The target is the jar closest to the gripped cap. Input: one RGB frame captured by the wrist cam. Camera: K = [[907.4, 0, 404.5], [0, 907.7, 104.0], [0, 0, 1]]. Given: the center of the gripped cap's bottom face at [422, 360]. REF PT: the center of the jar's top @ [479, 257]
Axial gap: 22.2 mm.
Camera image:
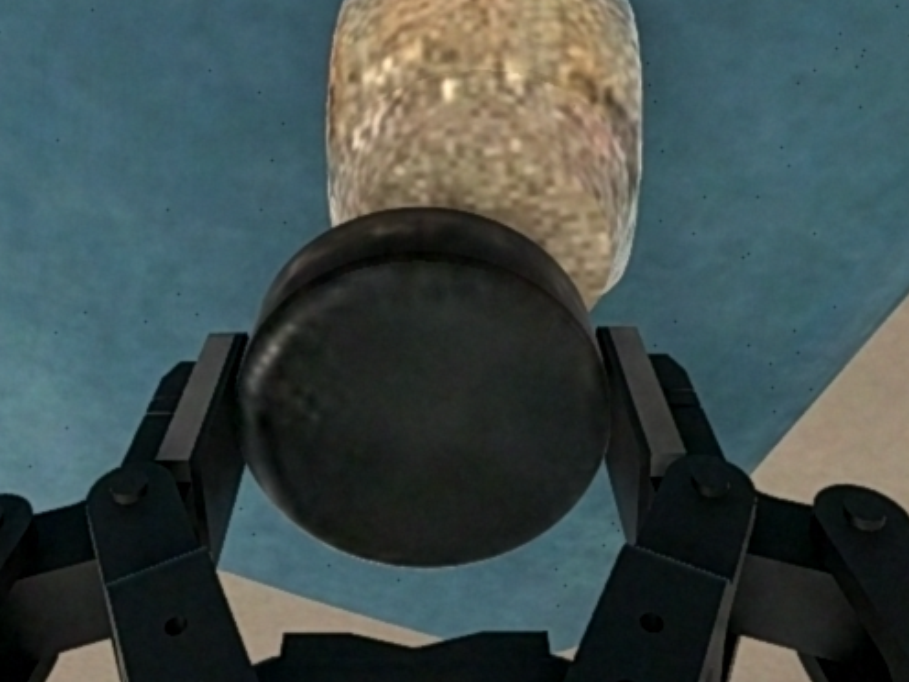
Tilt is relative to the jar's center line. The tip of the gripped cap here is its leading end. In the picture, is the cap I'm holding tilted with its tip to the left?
Yes

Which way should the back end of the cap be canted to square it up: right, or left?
It should be canted left.

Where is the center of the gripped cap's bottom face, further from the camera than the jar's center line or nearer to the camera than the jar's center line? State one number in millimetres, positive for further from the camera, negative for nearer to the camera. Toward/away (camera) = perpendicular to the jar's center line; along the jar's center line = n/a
+8

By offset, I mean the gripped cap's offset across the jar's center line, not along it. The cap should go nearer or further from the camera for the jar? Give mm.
Nearer, 8 mm.

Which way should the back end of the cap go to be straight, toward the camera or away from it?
Away from the camera, by 9°.

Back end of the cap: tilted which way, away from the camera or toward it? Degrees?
Toward the camera, 9°

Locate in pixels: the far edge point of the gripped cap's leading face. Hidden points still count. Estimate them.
[417, 496]

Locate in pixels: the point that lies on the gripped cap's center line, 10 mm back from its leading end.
[422, 393]

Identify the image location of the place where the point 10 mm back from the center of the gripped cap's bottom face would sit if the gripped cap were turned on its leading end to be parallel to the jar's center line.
[419, 400]

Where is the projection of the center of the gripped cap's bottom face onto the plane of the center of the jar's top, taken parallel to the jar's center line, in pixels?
[430, 284]
